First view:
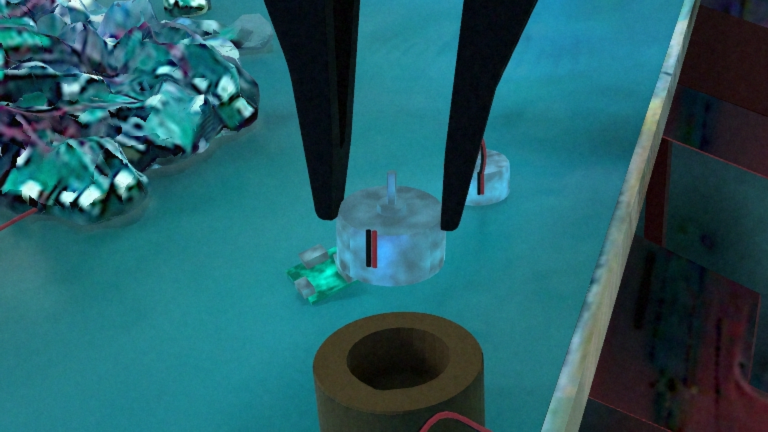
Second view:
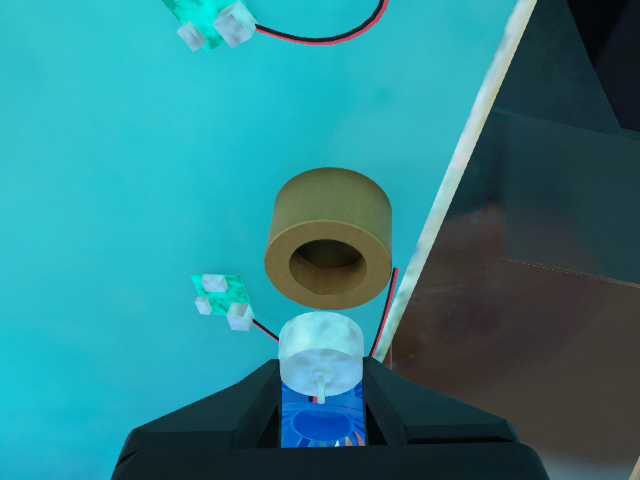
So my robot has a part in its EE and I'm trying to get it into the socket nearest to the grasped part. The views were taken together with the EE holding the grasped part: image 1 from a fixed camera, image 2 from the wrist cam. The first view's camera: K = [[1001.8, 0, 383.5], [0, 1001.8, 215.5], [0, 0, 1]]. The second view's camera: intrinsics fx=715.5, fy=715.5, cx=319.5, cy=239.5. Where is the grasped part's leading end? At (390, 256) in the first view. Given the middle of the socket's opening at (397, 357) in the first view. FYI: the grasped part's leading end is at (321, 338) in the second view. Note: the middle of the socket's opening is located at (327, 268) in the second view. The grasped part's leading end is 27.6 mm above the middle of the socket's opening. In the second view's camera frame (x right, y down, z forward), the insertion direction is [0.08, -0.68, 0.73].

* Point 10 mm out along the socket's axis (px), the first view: (395, 322)
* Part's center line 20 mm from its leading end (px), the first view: (391, 176)
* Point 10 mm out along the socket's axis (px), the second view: (325, 292)
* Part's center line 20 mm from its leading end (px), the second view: (321, 398)
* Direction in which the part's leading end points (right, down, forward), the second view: [0.00, -0.70, 0.72]
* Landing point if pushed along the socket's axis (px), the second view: (327, 269)
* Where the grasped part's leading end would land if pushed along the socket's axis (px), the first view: (397, 358)

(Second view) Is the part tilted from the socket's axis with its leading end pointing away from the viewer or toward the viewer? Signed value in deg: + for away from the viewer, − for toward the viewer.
-1

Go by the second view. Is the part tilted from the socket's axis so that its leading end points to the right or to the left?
Left

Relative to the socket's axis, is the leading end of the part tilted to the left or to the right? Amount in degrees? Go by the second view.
Left, 4 deg
